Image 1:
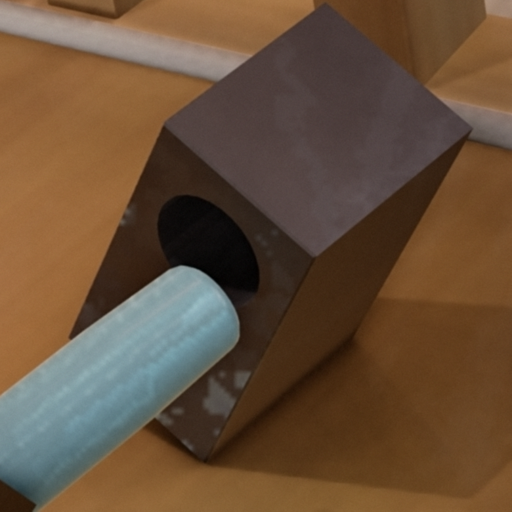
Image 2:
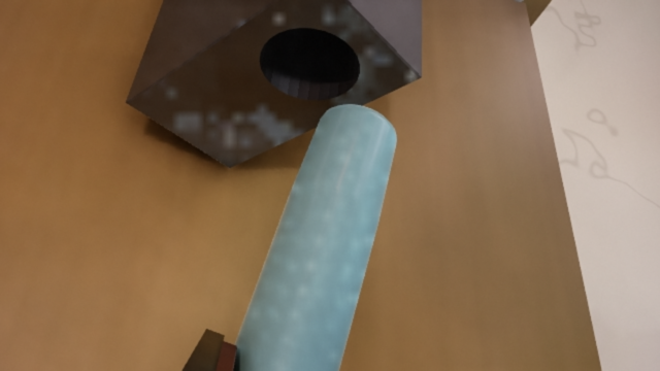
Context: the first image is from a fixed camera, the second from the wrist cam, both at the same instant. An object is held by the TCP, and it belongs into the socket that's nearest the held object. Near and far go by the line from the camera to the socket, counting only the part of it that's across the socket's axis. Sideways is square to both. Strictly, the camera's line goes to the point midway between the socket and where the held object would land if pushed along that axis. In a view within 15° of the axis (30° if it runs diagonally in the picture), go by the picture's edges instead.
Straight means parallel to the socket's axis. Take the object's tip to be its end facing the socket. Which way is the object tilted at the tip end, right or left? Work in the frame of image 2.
Right
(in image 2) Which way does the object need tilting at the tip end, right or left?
Left
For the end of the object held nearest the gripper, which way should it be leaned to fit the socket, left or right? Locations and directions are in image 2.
right
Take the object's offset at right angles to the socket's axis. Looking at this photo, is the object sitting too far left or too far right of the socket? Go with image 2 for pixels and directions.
It's sitting too far right.
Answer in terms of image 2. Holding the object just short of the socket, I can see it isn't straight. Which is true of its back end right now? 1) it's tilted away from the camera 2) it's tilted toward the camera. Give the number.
1
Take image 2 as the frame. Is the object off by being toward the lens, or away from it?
Away from the lens, 1 mm.
